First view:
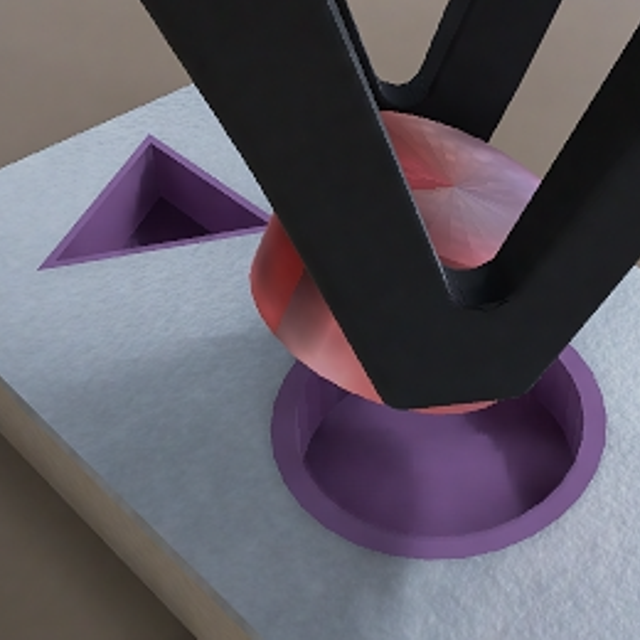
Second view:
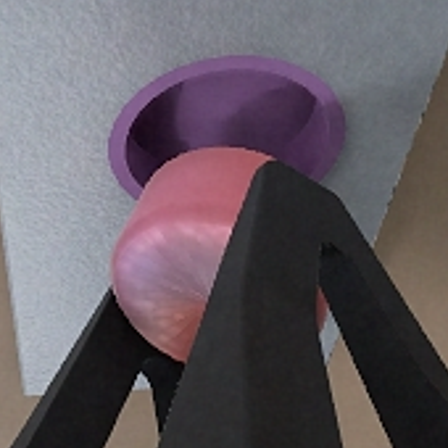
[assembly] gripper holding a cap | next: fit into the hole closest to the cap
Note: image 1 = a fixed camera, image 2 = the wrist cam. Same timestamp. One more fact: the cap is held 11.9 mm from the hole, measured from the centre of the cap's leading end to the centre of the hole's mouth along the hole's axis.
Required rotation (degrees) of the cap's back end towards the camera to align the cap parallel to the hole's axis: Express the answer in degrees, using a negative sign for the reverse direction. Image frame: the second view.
-16
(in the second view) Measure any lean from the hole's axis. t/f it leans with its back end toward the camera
true
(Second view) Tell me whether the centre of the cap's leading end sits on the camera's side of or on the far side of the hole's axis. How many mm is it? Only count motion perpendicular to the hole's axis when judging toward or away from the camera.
far side, 7.2 mm
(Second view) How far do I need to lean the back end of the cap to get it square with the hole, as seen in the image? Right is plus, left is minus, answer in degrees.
18°
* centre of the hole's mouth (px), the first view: (440, 411)
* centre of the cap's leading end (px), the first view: (391, 309)
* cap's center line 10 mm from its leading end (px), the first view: (426, 238)
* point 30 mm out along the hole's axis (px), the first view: (447, 207)
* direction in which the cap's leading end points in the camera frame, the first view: [-0.42, 0.81, 0.42]
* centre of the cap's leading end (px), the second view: (237, 231)
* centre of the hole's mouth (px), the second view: (228, 147)
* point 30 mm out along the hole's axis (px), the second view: (256, 299)
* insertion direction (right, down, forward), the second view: [-0.13, -0.75, 0.65]
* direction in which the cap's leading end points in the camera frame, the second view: [0.22, -0.58, 0.78]
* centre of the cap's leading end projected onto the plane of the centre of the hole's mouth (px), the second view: (227, 177)
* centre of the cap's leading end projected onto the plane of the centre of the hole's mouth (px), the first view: (392, 382)
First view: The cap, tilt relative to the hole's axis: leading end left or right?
left
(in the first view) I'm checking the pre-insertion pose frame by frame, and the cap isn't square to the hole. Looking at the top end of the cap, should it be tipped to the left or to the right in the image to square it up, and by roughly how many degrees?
To the left, about 22°
